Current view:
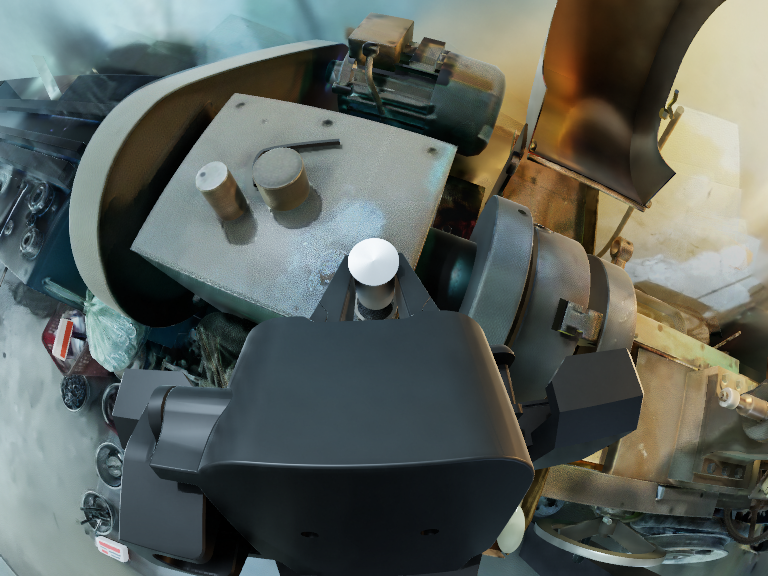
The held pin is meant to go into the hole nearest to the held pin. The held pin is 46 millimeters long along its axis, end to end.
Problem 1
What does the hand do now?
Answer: Shift the held pin 5.1 mm toward the camera. Then slide it straight in.

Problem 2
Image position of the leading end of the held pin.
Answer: [375, 292]

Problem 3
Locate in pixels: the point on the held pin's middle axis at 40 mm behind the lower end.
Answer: [373, 265]

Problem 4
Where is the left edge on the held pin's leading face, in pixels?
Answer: [357, 292]

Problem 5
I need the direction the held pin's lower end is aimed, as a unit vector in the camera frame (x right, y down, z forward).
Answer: [0.00, 0.30, 0.95]

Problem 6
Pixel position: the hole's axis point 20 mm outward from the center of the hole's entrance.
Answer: [375, 292]

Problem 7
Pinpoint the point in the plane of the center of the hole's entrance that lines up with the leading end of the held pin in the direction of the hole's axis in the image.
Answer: [375, 294]
